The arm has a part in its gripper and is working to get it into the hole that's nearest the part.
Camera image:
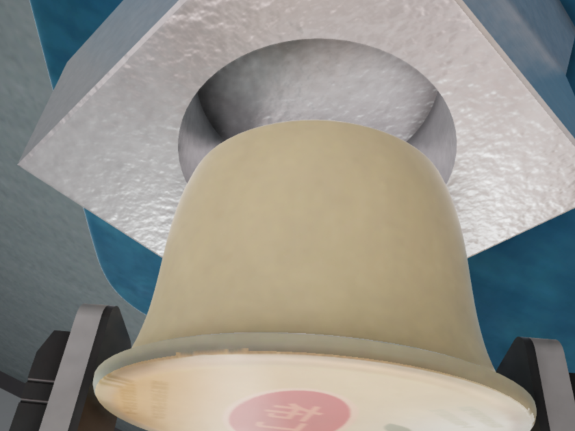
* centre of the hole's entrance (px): (313, 161)
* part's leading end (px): (315, 192)
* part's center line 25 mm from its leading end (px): (310, 296)
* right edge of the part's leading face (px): (440, 196)
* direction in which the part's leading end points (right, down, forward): [0.09, -0.87, 0.48]
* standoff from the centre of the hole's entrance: 10.1 mm
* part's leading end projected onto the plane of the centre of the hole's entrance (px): (315, 162)
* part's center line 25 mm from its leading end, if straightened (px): (313, 281)

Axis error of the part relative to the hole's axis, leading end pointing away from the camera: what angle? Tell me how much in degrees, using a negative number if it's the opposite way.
-13

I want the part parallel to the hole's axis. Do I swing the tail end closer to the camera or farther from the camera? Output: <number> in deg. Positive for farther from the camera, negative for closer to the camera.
-13

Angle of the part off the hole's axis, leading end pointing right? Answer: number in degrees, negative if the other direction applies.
1

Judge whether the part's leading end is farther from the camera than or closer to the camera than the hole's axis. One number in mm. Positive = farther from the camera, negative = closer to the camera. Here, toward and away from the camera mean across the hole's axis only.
0.3
